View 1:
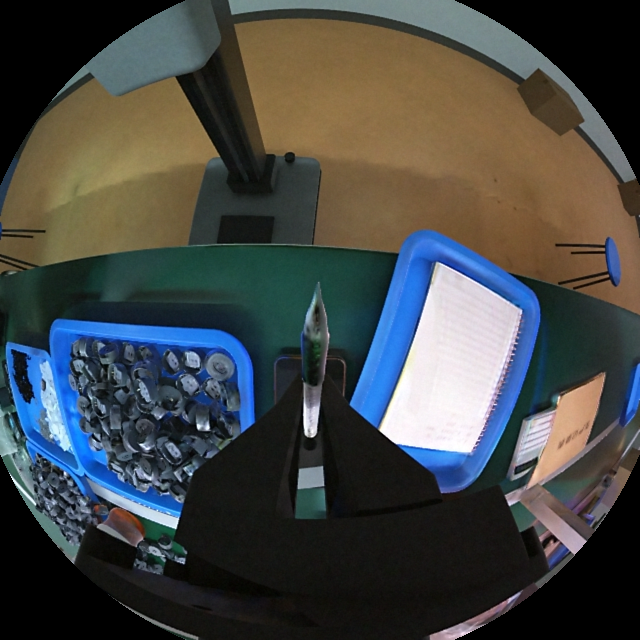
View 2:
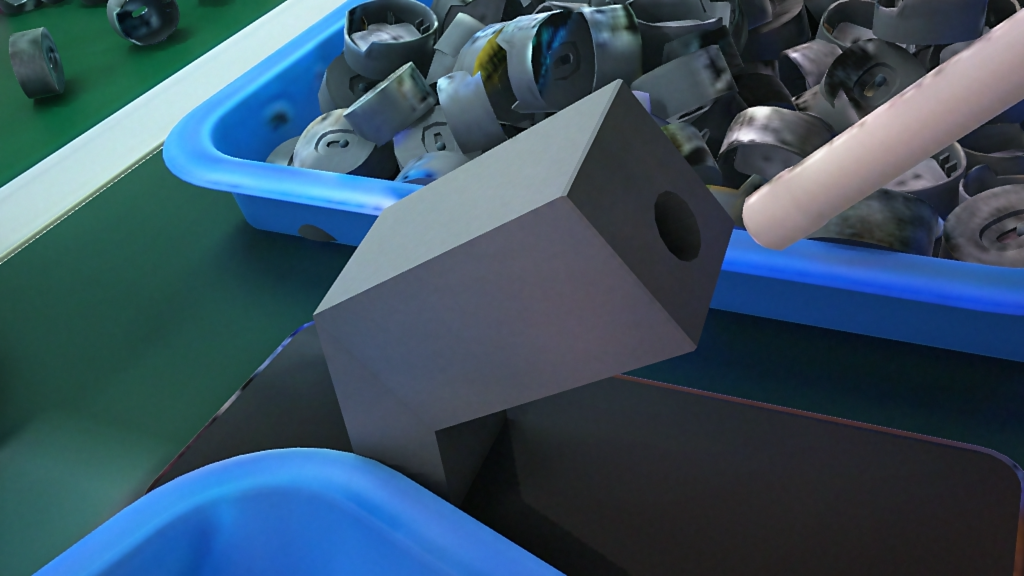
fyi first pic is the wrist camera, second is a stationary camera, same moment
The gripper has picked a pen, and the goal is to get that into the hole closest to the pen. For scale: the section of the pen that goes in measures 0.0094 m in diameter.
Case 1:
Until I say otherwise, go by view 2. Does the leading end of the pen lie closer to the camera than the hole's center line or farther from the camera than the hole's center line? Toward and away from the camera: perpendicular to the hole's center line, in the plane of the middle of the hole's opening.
Farther
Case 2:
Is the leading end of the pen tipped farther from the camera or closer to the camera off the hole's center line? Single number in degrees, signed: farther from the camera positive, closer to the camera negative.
+4
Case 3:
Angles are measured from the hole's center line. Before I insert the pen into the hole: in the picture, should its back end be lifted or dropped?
Dropped
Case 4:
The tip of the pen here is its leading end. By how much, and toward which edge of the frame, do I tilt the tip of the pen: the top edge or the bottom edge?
11° toward the top edge
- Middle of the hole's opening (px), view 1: (309, 444)
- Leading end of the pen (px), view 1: (310, 432)
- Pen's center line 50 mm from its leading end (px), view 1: (311, 405)
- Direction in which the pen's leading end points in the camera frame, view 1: [-0.05, 0.69, 0.72]
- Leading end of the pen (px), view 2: (759, 226)
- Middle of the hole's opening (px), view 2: (678, 226)
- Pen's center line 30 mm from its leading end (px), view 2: (942, 107)
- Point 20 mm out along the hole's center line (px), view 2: (797, 176)
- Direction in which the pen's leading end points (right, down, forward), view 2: [-0.57, 0.44, 0.69]
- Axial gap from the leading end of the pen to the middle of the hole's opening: 11.2 mm
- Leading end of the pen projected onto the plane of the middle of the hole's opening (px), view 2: (695, 251)
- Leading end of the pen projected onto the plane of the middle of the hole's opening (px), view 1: (309, 438)
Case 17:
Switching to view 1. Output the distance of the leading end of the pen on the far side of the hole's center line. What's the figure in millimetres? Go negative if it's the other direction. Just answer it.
+4.8
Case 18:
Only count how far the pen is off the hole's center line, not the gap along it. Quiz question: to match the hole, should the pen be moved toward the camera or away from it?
Toward it
